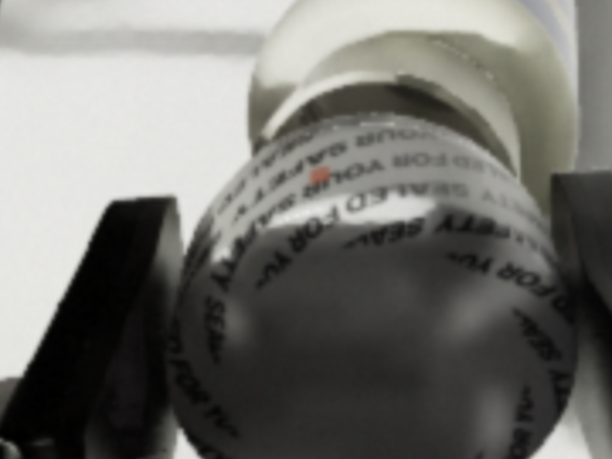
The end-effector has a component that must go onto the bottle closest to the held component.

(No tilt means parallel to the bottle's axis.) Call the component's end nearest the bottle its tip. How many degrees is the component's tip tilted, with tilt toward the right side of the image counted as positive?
-13°

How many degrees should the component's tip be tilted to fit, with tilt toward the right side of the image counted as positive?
13°

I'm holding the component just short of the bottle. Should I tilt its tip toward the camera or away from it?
Away from the camera.

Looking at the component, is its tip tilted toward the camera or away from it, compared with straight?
toward

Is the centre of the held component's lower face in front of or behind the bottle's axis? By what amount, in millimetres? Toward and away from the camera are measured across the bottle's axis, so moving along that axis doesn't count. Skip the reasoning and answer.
Behind, 2.8 mm

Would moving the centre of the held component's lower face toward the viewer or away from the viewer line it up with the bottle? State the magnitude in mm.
Toward, 2.8 mm

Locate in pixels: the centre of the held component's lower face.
(371, 258)

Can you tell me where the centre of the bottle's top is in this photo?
(381, 203)

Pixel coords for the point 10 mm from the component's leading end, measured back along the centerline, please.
(372, 321)

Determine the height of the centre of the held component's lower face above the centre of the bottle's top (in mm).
7.3 mm

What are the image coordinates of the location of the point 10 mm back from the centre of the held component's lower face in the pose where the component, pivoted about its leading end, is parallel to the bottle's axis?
(353, 311)

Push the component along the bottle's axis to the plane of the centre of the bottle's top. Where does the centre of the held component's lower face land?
(382, 225)

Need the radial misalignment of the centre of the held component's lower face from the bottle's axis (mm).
2.9 mm

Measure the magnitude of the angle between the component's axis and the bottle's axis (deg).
13°
